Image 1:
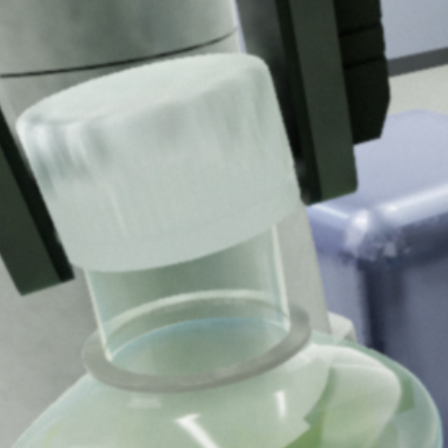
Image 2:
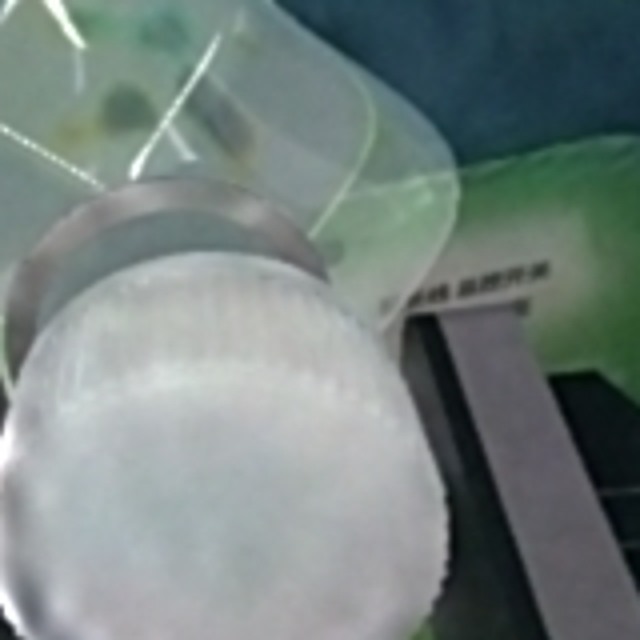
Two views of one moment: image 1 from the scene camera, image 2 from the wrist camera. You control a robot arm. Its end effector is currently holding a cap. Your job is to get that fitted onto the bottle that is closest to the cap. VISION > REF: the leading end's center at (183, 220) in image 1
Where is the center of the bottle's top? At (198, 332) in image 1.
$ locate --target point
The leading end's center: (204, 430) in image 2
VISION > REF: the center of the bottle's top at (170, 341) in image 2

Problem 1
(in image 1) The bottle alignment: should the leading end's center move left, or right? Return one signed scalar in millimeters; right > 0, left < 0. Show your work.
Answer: Leading end at (183, 220), bottle at (198, 332)
Gap along the axis ≈ 16.3 mm
Pushed straight on, it lands at (204, 332)
Its miss has a component of 6.4 px right
Scale that way ≈ 7.24 px/mm
Offset = 6.4 / 7.24 = 0.9 mm
Final answer: -0.9

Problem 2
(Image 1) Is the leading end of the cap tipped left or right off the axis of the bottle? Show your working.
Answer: Leading end at (183, 220)
10 mm back along its center line: (159, 146)
If it were straight, that would be at (169, 144)
The difference has a component of 9.5 px left
At about 7.99 px/mm, that's 9.5 / 7.99 = 1.2 mm
Its rear end leans asin(1.2 / 10) = 7° that way, so its leading end points right
Final answer: Right
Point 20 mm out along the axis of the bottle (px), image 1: (171, 193)
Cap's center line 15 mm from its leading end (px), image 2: (211, 545)
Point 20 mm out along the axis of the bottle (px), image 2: (200, 453)
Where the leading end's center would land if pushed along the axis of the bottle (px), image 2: (179, 342)

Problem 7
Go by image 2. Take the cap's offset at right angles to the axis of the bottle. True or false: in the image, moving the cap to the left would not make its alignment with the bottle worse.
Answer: True

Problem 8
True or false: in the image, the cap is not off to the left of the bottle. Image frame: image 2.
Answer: True

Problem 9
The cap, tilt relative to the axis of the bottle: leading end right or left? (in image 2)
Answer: Right

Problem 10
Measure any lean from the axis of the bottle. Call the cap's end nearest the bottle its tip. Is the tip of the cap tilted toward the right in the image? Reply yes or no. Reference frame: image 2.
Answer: yes
